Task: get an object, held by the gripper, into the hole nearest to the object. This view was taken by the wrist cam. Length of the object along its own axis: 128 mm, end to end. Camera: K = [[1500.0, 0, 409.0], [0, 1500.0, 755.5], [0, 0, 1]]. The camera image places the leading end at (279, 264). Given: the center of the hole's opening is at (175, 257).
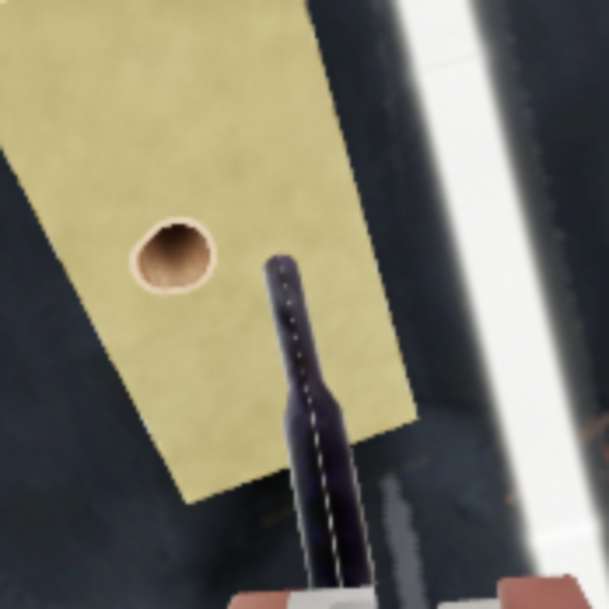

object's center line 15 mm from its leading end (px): (331, 499)
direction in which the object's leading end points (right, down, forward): [-0.22, -0.95, 0.22]
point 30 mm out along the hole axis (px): (288, 601)

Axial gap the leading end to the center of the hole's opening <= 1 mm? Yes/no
no
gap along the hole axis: 13.6 mm
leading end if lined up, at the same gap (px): (222, 400)
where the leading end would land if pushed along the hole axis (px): (224, 118)

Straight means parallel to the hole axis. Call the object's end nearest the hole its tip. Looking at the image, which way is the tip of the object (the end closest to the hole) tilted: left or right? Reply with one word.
right

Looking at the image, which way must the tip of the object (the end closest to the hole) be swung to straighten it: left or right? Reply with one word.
left

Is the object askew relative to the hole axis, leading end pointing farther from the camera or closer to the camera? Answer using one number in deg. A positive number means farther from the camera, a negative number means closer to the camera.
-16

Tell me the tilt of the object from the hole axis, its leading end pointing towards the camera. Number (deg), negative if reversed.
16

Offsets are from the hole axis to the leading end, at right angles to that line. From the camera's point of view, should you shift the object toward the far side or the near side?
The far side

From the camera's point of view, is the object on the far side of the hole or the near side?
The near side
